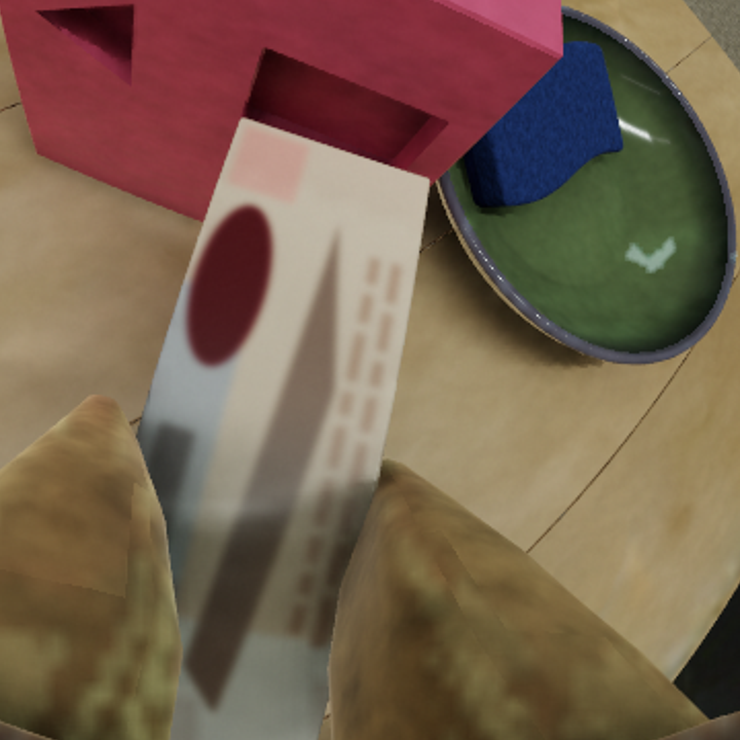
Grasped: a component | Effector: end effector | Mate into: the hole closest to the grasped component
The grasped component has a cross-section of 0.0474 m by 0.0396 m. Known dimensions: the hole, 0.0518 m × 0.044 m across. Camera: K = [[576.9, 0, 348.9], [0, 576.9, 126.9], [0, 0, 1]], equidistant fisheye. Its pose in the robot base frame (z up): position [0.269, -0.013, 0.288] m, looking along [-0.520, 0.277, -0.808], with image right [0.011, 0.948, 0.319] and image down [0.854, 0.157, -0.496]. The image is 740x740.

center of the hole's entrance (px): [332, 128]
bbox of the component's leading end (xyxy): [226, 115, 431, 233]
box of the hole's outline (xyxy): [234, 46, 450, 191]
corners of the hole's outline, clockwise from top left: [262, 46], [450, 122], [386, 191], [234, 132]
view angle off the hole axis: 55.6°
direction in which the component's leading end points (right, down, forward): [0.20, -0.81, 0.55]
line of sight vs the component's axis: 62.3°

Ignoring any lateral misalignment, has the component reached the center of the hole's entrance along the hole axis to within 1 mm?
no
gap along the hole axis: 18.9 mm
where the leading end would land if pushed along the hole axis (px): [335, 125]
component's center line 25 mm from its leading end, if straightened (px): [293, 268]

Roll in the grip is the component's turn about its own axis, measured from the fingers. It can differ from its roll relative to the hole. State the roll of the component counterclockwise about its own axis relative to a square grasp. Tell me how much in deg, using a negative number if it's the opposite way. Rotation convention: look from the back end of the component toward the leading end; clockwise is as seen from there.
+1.8

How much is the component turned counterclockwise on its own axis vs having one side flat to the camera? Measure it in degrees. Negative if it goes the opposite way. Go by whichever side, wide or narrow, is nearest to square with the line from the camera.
-6.8

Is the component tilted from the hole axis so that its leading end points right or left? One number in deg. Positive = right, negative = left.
-1.6

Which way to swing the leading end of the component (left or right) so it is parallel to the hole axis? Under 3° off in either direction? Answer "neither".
neither

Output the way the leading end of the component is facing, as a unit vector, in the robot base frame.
[-0.98, 0.21, 0.02]

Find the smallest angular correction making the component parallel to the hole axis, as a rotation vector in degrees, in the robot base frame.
[0, -1, -2]

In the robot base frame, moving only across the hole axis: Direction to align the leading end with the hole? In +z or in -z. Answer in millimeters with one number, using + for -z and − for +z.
+2.0

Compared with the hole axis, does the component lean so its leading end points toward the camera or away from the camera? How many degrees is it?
toward, 1.2°

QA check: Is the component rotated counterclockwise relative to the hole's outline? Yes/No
Yes

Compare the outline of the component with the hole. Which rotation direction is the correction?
Clockwise

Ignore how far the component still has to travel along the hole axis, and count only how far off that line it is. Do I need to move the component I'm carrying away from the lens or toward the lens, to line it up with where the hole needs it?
I need to move it away from the lens.
